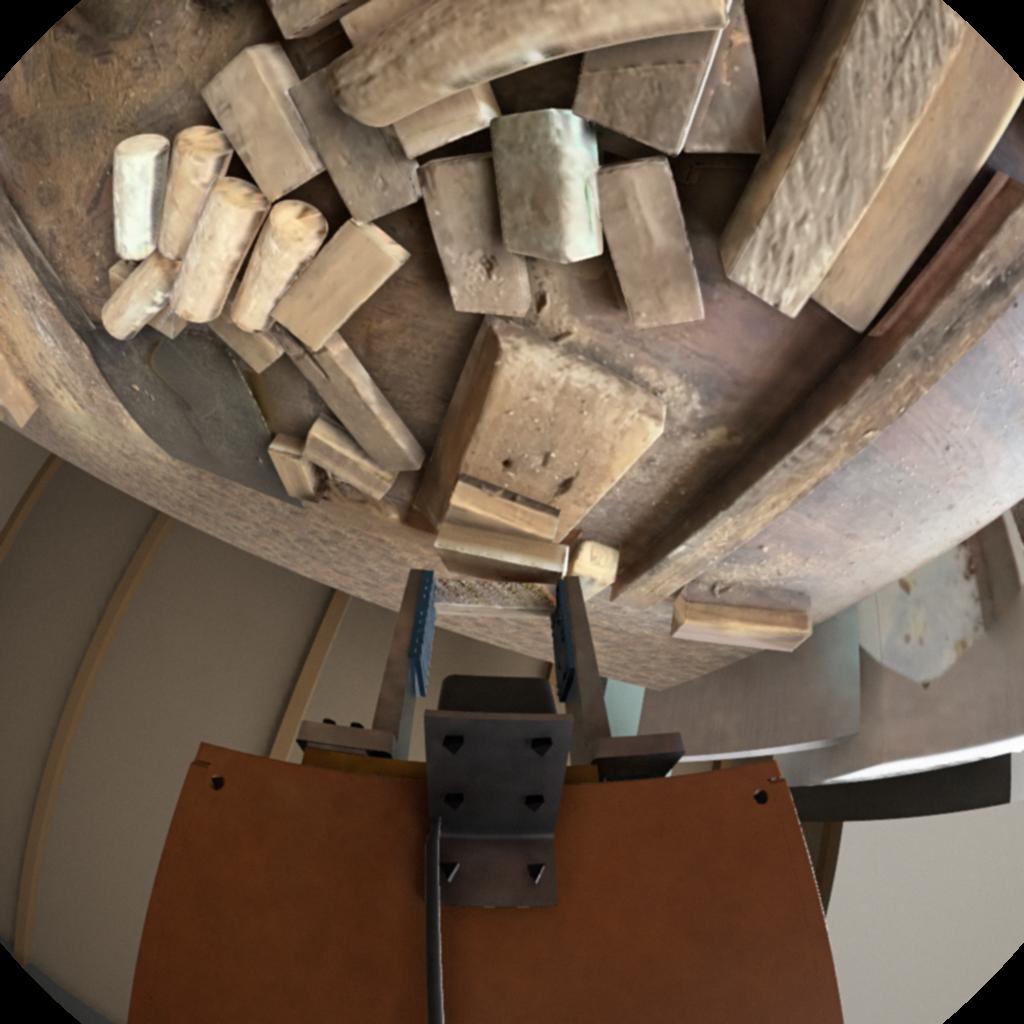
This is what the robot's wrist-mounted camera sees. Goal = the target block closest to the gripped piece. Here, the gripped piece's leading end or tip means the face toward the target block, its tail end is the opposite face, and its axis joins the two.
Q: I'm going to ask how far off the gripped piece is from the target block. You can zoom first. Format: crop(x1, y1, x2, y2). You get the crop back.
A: crop(360, 480, 630, 750)
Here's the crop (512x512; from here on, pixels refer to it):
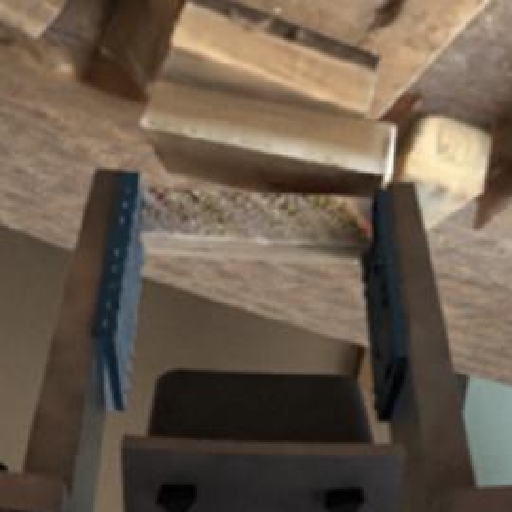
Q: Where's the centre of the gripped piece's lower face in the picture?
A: (252, 203)
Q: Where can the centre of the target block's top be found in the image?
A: (262, 174)
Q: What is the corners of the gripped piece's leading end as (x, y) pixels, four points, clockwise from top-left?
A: (135, 183), (371, 196), (357, 219), (148, 207)
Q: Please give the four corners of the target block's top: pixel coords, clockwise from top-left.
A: (137, 125), (384, 172), (383, 219), (161, 175)
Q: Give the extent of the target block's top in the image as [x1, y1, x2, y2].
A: [137, 125, 384, 219]
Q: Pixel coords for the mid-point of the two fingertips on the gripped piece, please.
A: (253, 220)
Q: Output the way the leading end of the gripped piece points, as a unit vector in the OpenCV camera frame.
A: [0.04, -0.93, 0.37]
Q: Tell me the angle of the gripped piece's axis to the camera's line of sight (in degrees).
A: 78°
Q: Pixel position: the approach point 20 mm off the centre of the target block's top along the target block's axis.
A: (236, 258)
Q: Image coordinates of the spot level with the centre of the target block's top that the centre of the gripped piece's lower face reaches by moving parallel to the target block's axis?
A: (262, 172)
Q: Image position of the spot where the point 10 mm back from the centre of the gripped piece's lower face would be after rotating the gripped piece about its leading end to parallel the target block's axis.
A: (239, 245)
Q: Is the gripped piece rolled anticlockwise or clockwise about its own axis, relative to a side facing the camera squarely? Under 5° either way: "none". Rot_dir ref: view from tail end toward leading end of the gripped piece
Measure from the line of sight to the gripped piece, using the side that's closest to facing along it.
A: none
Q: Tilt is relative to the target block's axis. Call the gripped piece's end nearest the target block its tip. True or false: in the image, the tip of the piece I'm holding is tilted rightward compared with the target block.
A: False
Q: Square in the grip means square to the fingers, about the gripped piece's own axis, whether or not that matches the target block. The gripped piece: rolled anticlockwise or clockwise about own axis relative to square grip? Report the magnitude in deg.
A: Anticlockwise, 1°
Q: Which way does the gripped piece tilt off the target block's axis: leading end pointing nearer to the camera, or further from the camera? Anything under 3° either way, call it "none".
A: Nearer
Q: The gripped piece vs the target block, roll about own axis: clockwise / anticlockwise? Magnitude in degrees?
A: Clockwise, 10°
